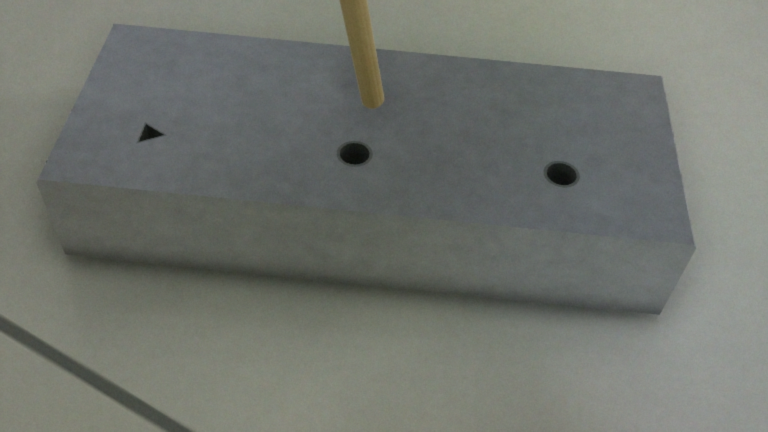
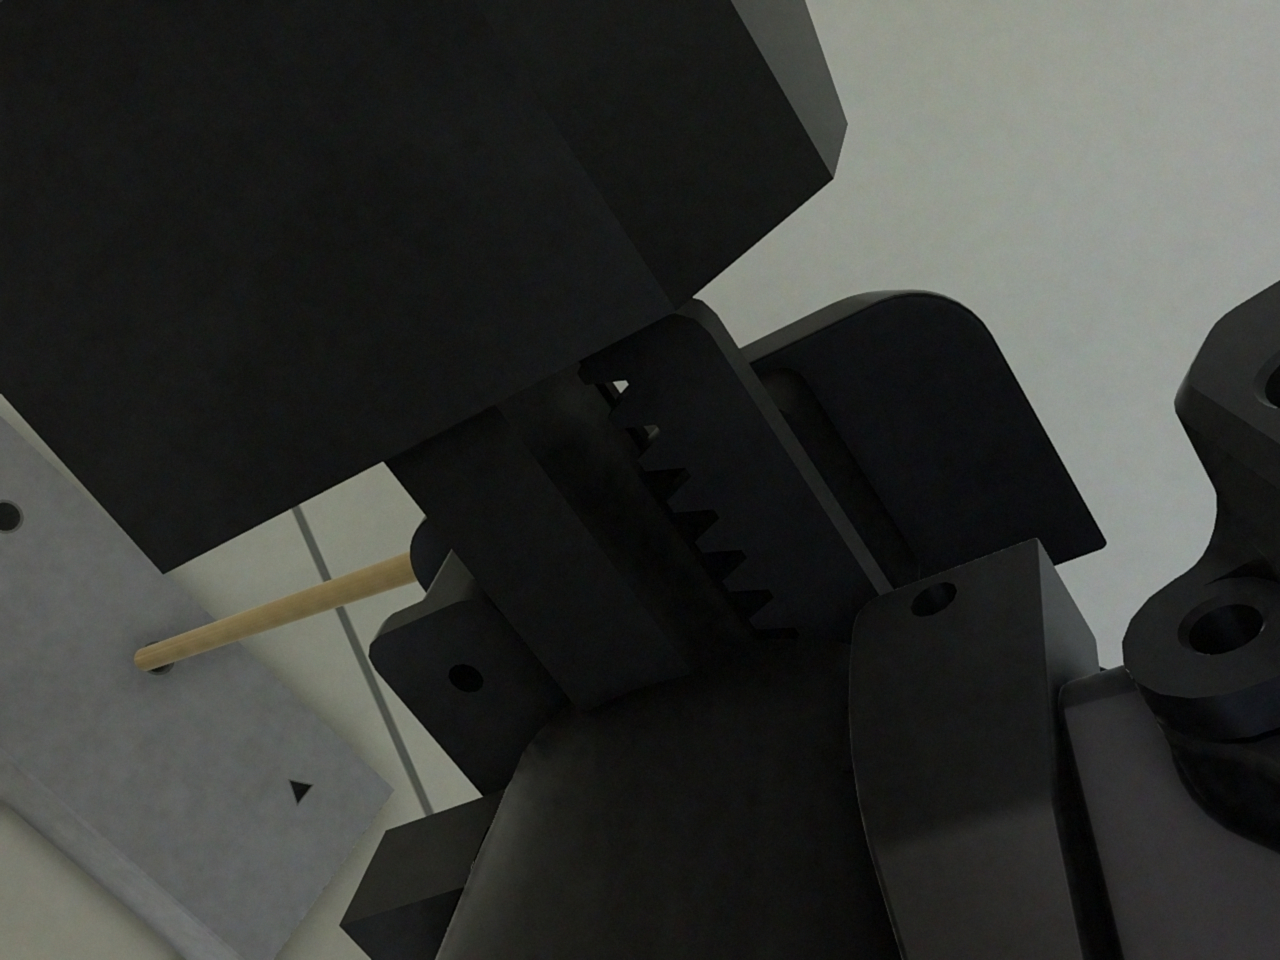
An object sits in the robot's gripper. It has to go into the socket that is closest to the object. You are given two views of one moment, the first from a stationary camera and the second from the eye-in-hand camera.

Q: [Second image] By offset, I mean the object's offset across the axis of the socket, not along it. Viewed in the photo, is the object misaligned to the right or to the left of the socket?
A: Left
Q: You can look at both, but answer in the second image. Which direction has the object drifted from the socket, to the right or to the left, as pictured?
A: It has drifted to the left.
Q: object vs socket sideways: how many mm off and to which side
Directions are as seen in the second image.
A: 6 mm, left
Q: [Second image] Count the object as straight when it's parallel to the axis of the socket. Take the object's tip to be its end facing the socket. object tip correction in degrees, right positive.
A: 11.4
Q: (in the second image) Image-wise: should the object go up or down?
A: Up
